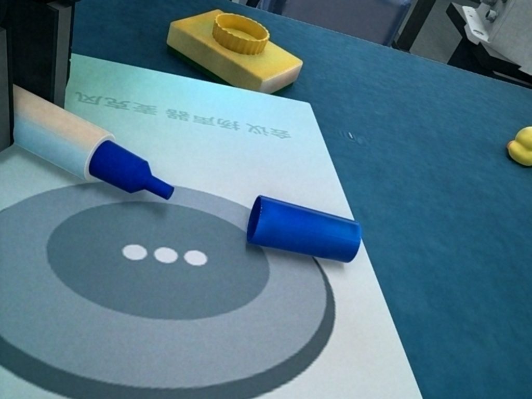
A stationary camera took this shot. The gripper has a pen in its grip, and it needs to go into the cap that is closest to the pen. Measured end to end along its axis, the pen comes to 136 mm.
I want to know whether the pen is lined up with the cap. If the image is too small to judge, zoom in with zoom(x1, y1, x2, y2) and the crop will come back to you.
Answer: zoom(40, 40, 350, 350)
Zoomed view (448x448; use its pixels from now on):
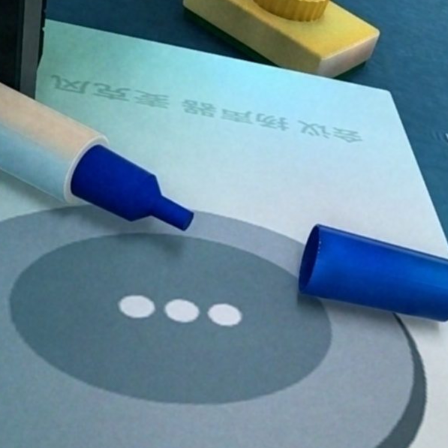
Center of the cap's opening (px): x=308, y=258
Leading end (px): x=188, y=221
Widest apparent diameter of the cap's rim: 67 px
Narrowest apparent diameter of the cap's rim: 13 px
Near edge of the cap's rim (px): x=315, y=260
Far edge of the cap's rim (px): x=302, y=256
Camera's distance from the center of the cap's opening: 14.5 cm
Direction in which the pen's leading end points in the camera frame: [0.89, 0.45, -0.11]
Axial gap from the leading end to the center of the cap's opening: 2.43 cm
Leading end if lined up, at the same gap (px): x=186, y=229
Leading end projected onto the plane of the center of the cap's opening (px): x=311, y=251
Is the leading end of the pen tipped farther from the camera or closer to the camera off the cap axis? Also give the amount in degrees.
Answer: Closer, 18 deg
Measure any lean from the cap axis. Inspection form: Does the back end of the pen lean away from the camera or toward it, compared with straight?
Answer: The back end leans 18° away from the camera.
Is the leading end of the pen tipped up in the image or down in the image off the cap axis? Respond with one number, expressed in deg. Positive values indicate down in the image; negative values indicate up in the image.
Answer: 13
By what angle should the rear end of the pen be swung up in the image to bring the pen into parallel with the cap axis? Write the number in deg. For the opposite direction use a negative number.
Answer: -13
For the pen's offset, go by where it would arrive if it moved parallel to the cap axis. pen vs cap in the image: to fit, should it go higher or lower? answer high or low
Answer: low
